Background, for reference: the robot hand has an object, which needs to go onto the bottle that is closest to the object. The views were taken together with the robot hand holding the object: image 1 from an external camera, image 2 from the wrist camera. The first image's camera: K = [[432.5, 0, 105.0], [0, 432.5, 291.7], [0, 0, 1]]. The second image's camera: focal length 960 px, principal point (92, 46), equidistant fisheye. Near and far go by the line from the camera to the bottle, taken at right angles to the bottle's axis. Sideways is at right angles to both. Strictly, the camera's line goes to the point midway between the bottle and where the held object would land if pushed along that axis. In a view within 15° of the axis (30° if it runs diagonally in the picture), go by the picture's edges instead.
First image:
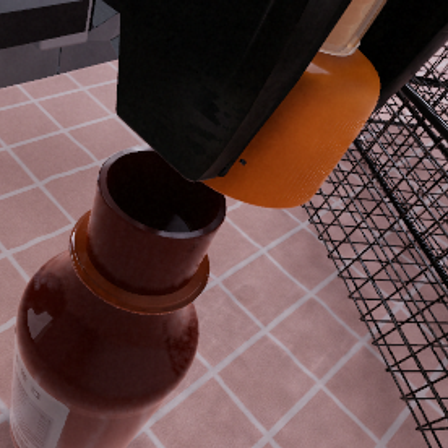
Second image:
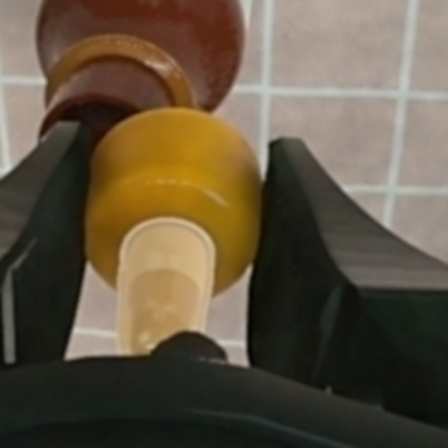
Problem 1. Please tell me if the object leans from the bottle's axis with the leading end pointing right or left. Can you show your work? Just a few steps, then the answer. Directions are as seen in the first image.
Leading end at (237, 151)
10 mm back along its center line: (266, 102)
If it were straight, that would be at (263, 103)
The difference has a component of 3.1 px right
At about 5.88 px/mm, that's 3.1 / 5.88 = 0.5 mm
Its rear end leans asin(0.5 / 10) = 3° that way, so its leading end points left
Answer: left
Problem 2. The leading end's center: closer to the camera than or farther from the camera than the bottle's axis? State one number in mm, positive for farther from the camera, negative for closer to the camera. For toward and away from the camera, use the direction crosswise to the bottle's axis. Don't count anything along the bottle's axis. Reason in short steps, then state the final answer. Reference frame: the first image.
The first image: leading end at (237, 151), bottle at (164, 188)
The second image: leading end at (175, 182), bottle at (99, 150)
Let g be the gap along the axis, d the offset away from the first image's camera, and s the offset to the right in the first image
s ≈ 9.5 mm
In the first image it looks 11.2 mm out along the axis: 0.79 g + 0.61 d - 0.04 s = 11.2
In the second image it looks 0.8 mm out along the axis: 0.55 g - 0.62 d + 0.56 s = 0.8
Solving: g = 5.4 mm, d = 12.0 mm
Answer: 12.0
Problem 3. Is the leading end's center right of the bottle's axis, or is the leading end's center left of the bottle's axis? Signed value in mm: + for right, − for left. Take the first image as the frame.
9.5
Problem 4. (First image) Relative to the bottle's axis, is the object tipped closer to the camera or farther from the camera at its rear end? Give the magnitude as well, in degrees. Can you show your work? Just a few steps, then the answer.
If it were straight, the object would be seen about 59° from end-on
It's seen about 64° from end-on
Its rear end leans 64 - 59 = 5° farther from the camera, so its leading end points closer to the camera
Answer: farther, 5 degrees
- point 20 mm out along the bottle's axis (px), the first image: (204, 86)
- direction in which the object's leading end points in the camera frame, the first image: [-0.27, 0.59, 0.76]
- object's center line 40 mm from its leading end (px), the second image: (165, 330)
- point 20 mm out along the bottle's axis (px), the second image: (77, 210)
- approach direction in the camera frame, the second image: [0.19, -0.42, 0.88]
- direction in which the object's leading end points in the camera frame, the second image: [0.11, -0.44, 0.89]
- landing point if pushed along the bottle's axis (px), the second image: (178, 166)
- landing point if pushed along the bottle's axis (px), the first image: (225, 173)
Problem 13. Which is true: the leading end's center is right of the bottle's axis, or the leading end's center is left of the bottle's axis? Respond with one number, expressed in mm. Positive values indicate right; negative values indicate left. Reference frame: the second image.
15.2
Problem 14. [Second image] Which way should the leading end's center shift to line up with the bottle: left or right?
left
